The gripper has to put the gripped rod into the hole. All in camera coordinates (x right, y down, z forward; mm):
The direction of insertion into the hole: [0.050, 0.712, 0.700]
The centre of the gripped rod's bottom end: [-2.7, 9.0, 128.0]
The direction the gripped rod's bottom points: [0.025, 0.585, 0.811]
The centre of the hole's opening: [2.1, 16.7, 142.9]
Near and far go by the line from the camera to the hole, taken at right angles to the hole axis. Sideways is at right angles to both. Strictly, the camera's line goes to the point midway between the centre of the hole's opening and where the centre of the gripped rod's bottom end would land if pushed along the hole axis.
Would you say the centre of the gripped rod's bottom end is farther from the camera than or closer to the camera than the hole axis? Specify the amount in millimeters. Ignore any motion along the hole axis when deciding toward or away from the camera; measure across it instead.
5.0 mm closer
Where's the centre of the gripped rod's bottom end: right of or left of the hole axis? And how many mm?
4.4 mm left
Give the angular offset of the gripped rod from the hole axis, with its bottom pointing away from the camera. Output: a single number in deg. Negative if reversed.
+9.7
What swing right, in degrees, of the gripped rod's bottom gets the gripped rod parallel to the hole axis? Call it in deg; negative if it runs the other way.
+0.8
